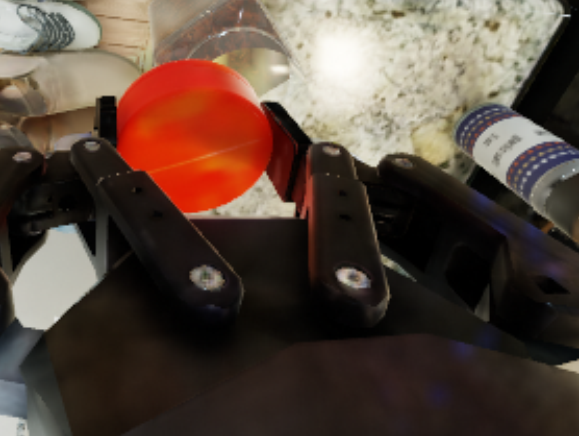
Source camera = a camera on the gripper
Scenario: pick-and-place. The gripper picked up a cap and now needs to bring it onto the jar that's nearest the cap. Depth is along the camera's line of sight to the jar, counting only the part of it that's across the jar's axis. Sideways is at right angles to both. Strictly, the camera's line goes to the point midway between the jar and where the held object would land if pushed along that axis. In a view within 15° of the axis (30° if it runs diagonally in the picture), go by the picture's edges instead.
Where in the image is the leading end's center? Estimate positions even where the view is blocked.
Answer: (186, 122)

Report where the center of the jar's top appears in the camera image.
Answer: (246, 106)

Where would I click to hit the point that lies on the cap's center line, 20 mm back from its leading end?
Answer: (194, 155)

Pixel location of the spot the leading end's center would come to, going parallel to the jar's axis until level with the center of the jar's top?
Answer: (183, 112)

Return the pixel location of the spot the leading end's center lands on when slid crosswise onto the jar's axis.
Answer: (251, 116)

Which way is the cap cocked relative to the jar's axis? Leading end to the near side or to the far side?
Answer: near side

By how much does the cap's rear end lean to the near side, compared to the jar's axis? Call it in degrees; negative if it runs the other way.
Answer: -5
